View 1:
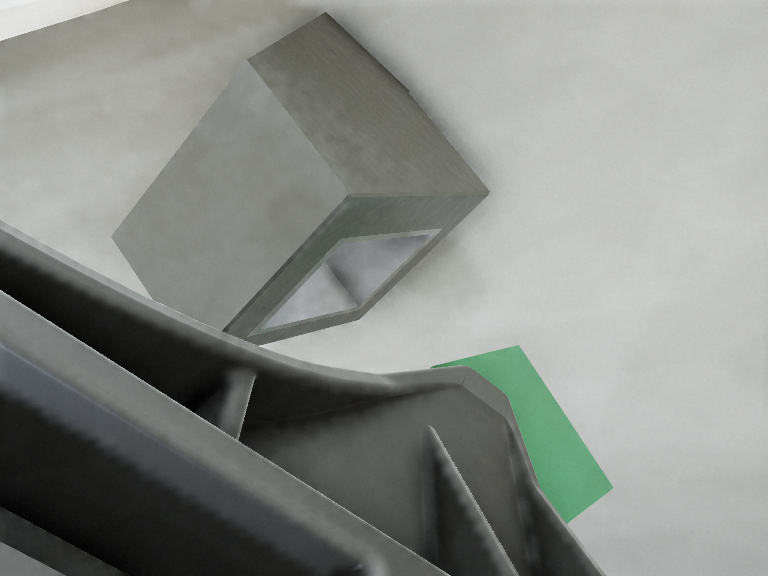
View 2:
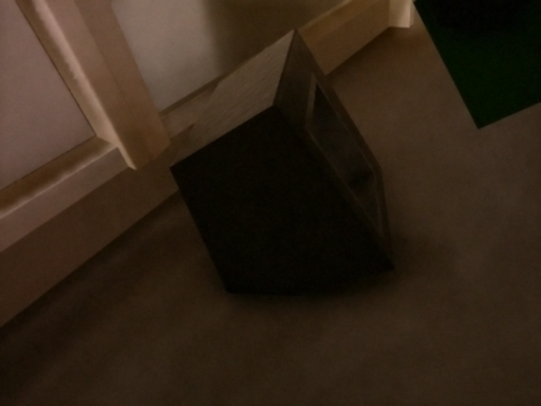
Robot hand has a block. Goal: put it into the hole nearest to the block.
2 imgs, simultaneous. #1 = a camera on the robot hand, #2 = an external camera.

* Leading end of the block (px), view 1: (434, 388)
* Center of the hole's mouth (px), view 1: (351, 279)
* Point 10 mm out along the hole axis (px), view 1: (376, 312)
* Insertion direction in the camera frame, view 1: [-0.58, -0.77, 0.24]
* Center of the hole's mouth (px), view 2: (348, 156)
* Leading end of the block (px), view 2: (440, 50)
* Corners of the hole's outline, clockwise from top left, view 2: (316, 82), (373, 172), (379, 229), (310, 131)
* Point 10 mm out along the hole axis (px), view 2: (377, 142)
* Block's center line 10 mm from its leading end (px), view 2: (481, 26)
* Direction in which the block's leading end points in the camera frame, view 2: [-0.74, 0.35, 0.57]
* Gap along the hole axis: 34.2 mm
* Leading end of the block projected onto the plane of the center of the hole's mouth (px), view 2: (327, 111)
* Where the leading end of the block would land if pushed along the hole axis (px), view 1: (341, 262)
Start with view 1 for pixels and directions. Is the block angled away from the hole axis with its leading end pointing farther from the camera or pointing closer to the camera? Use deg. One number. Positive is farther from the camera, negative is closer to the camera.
+2
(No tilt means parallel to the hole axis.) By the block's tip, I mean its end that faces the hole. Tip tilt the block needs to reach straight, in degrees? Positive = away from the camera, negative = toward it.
-2°
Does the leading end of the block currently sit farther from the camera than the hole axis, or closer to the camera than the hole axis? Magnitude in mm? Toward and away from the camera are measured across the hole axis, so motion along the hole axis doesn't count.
15.4 mm closer
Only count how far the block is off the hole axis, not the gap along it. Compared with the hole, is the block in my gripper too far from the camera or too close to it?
It's too close to the camera.
